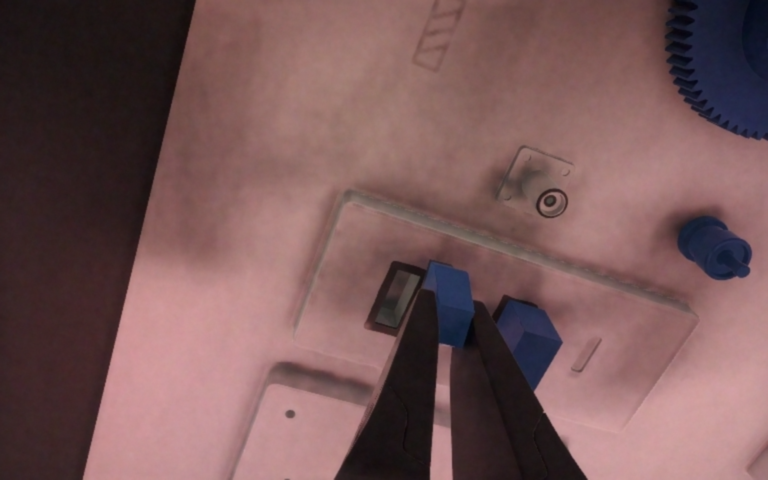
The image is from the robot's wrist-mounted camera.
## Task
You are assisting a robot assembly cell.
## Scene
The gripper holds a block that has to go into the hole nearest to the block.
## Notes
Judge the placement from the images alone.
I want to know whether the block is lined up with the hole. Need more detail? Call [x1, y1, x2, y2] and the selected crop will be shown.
[330, 220, 550, 440]
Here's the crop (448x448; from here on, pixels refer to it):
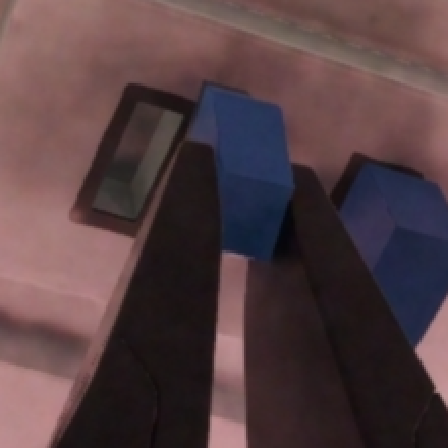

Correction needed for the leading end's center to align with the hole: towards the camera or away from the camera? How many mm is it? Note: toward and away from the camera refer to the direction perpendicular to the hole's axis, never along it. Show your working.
Leading end at (206, 146), hole at (137, 163)
Gap along the axis ≈ 4.3 mm
Pushed straight in, it lands at (202, 131)
Its miss has a component of 18.6 px towards the camera
Scale that way ≈ 5.96 px/mm
Offset = 18.6 / 5.96 = 3.1 mm
Answer: away, 3.1 mm

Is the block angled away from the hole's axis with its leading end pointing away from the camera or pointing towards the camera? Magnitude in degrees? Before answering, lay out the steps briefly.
If it were straight, the block would be seen about 32° from end-on
It's seen about 22° from end-on
Its back end leans 32 - 22 = 10° towards the camera, so its leading end points away from the camera
Answer: away, 10°

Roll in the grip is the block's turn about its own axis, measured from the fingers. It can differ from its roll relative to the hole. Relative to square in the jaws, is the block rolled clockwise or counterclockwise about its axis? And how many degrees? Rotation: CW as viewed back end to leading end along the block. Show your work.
Across its leading end, its midline runs from (184, 141) to (229, 152)
Square in the fingers, that would run from (184, 142) to (229, 151)
So it's rolled about 1° clockwise
Answer: clockwise, 1°

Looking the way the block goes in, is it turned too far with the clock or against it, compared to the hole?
Against it

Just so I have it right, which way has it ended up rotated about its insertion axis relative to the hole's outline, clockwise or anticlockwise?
Anticlockwise

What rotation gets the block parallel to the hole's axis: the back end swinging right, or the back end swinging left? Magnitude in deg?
left, 5°
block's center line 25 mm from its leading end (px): (245, 214)
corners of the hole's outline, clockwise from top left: (138, 100), (186, 115), (136, 223), (89, 210)
